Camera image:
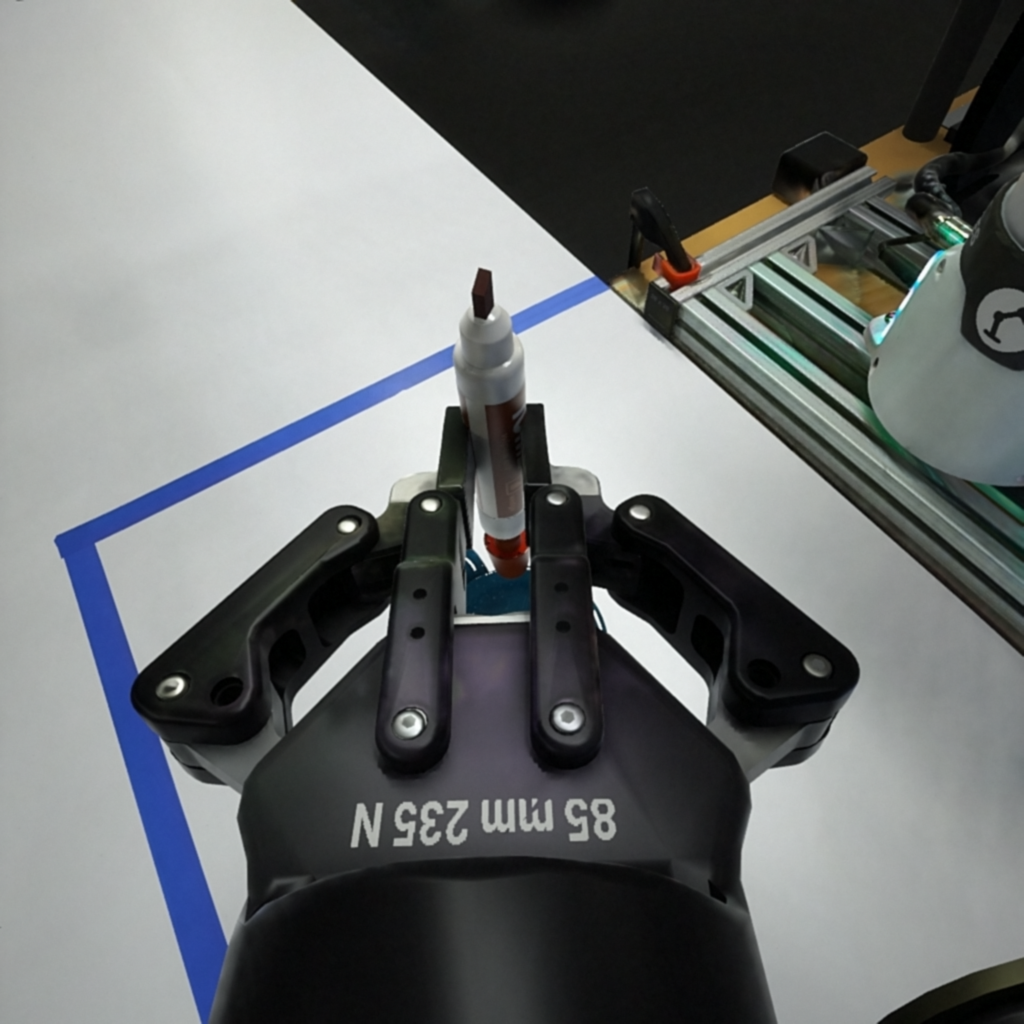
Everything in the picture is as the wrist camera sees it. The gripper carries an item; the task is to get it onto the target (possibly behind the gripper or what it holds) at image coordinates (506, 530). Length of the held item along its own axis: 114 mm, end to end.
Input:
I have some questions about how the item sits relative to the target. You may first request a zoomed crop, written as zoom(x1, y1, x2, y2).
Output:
zoom(460, 460, 570, 570)
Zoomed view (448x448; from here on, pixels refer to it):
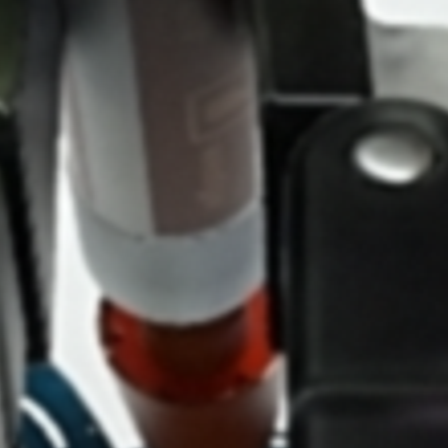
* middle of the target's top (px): (191, 287)
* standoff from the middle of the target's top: 10.2 mm
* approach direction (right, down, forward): [0.05, 0.51, 0.86]
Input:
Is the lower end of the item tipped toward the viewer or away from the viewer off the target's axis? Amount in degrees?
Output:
5° away
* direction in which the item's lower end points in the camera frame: [0.03, 0.44, 0.90]
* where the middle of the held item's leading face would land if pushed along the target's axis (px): (186, 288)
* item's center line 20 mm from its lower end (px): (169, 127)
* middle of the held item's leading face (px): (179, 232)
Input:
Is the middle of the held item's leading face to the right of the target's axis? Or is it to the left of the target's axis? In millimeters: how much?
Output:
0.4 mm left
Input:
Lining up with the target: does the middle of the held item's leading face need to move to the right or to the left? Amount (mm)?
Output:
0.4 mm right
